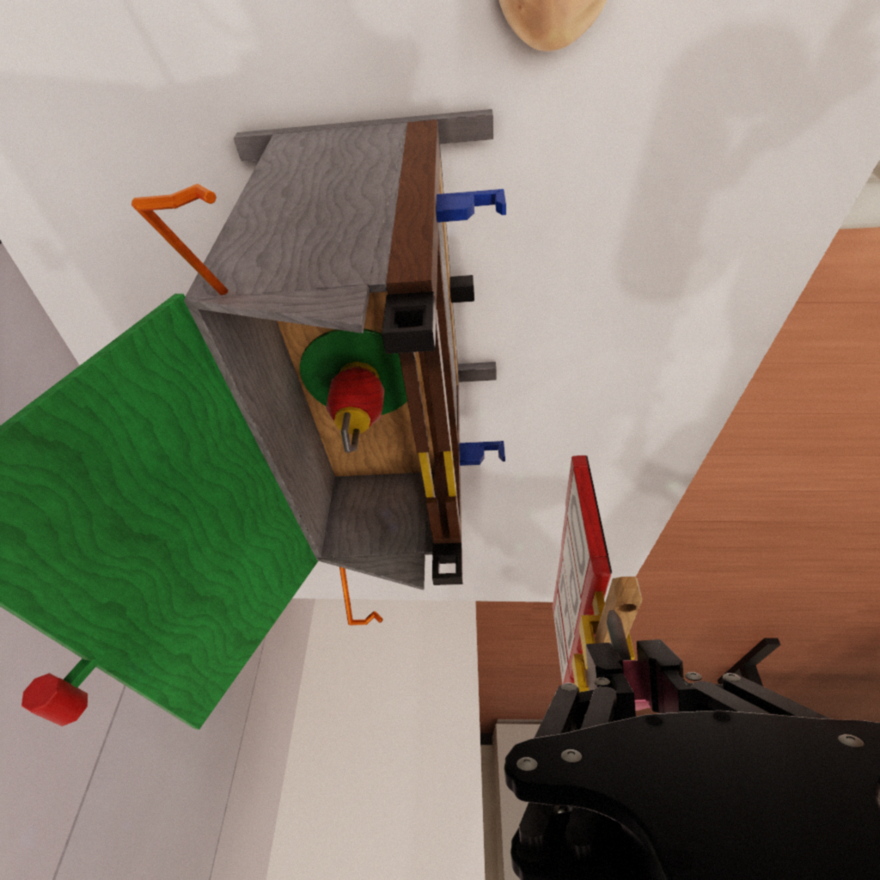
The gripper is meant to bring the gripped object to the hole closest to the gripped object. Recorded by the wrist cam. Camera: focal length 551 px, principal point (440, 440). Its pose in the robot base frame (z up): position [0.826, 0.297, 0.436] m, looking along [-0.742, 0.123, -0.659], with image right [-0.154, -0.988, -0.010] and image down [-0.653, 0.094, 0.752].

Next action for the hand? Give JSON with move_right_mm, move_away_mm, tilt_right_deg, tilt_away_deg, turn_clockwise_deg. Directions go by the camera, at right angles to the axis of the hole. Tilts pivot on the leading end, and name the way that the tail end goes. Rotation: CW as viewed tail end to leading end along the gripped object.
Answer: {"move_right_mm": 5.6, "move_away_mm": 4.6, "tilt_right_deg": -2, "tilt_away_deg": -4, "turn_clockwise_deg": 0}
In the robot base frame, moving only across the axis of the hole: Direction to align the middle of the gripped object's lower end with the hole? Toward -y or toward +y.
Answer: -y
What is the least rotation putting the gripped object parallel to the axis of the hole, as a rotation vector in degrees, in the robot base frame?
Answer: [-2, 3, 0]
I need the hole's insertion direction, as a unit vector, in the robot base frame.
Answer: [0.00, 0.00, -1.00]
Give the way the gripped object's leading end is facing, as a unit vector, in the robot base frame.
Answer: [0.06, 0.04, -1.00]
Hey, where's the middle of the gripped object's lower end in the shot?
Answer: (611, 610)
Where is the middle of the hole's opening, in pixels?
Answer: (627, 607)
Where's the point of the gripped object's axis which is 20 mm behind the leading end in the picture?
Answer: (625, 668)
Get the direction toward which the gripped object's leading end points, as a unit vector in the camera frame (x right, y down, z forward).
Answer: [-0.04, -0.78, 0.62]
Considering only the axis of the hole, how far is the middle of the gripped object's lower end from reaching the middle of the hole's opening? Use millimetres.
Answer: 2.3 mm
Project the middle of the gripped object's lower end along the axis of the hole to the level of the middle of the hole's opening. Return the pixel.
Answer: (610, 604)
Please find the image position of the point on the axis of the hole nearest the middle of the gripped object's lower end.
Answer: (628, 613)
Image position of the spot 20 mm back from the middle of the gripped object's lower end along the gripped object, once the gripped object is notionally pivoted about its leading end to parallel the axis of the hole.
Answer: (623, 667)
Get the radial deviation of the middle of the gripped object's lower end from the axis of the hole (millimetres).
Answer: 7.2 mm
